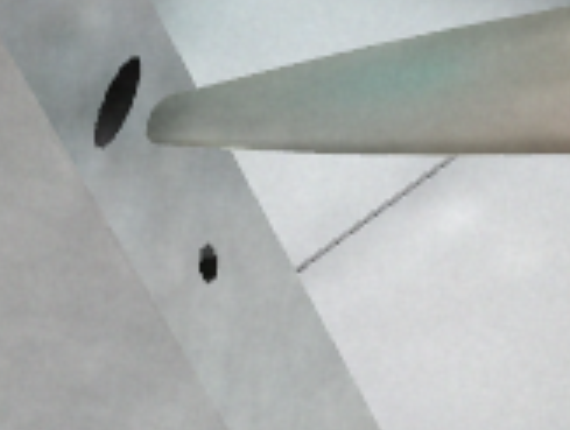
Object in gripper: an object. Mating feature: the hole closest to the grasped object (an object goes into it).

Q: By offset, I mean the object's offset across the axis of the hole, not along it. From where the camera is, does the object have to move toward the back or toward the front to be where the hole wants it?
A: front
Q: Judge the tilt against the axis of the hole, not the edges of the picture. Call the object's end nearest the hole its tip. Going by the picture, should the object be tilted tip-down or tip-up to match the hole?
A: tip-up
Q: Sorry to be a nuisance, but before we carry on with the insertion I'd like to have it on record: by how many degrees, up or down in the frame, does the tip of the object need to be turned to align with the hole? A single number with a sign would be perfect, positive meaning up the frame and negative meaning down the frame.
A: +2°
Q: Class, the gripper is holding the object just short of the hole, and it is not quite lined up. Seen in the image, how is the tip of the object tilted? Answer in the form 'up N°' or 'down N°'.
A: down 2°
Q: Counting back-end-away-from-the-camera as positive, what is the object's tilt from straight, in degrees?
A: 6 degrees
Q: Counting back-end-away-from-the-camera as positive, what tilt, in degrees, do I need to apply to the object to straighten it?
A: -6 degrees
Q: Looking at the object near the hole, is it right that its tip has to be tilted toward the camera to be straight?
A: No
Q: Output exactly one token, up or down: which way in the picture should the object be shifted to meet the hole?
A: up
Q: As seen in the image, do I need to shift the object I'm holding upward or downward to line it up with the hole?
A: upward
